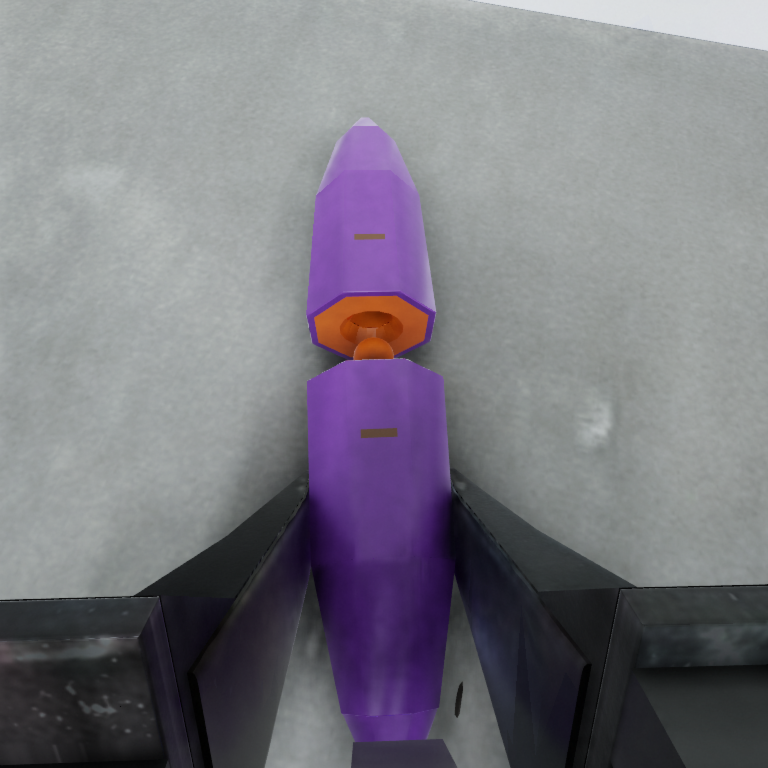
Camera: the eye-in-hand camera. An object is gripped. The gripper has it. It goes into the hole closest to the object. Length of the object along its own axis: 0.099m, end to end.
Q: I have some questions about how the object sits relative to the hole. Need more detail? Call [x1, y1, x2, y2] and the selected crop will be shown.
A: [230, 260, 460, 490]
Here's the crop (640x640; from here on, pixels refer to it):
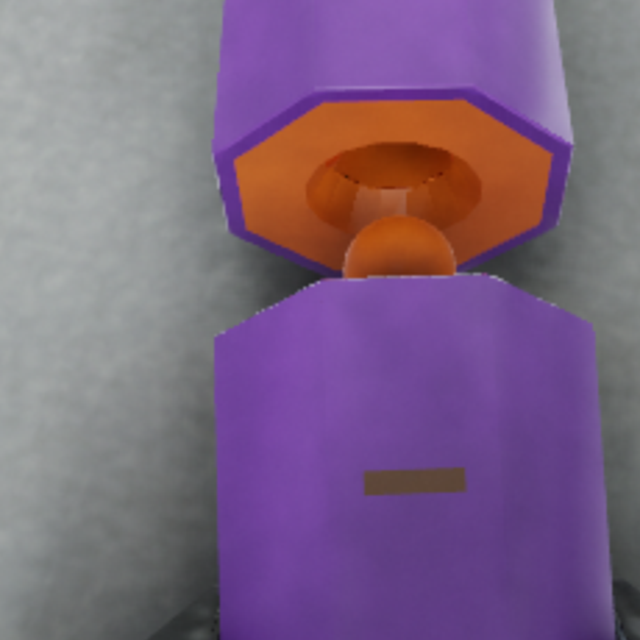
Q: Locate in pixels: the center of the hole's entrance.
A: (394, 192)
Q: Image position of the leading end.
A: (398, 223)
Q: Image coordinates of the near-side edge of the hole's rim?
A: (392, 143)
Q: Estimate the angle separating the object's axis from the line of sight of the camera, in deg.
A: 60
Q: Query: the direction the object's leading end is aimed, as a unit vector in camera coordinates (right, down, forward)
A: [-0.05, -0.90, 0.43]
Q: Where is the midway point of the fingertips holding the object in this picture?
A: (413, 631)
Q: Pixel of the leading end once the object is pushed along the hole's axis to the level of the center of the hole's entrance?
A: (397, 202)
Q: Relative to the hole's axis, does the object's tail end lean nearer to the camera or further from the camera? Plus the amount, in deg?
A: 1 deg further
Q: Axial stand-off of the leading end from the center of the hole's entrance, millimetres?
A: 2.5 mm
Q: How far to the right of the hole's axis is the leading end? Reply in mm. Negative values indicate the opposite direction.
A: 0.3
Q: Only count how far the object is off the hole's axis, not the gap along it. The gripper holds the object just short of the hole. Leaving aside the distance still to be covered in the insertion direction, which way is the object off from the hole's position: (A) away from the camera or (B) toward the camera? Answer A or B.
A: A
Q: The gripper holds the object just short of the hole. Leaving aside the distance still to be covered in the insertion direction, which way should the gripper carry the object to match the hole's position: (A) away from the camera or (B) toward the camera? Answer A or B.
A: B
